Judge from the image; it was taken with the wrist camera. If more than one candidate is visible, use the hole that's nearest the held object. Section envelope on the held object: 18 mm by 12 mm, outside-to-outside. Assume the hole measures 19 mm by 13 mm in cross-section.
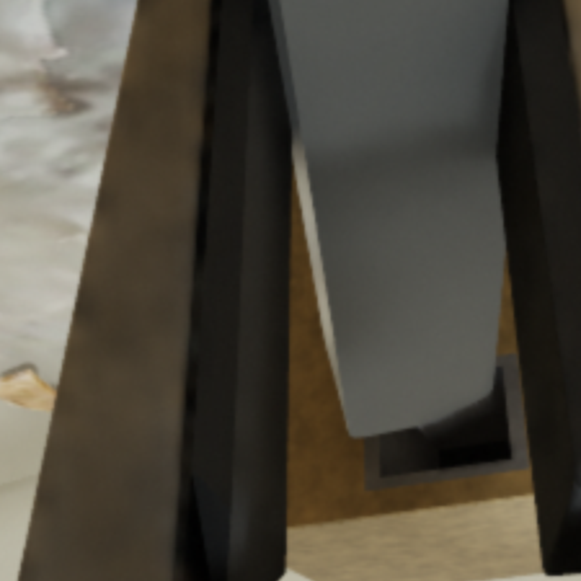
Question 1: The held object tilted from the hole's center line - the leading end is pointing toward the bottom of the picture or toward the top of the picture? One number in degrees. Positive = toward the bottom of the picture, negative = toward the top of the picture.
1

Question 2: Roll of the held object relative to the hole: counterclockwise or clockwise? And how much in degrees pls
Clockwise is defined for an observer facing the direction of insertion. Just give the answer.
14 deg counterclockwise

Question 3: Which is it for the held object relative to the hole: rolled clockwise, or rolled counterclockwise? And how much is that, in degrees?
14 deg counterclockwise

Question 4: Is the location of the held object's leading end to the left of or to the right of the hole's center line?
right

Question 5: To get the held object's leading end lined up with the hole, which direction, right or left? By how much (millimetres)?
2 mm left

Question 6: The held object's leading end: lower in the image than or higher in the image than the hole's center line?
lower

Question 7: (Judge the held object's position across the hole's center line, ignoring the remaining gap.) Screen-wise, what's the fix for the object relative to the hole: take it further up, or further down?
Take it further up on the screen.

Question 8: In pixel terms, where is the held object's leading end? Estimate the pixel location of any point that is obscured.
[408, 378]

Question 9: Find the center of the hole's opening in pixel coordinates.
[442, 420]

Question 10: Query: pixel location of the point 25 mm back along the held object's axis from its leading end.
[404, 298]

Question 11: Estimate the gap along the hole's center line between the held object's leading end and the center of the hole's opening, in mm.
23

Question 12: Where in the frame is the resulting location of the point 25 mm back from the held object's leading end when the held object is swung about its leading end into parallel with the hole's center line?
[345, 304]
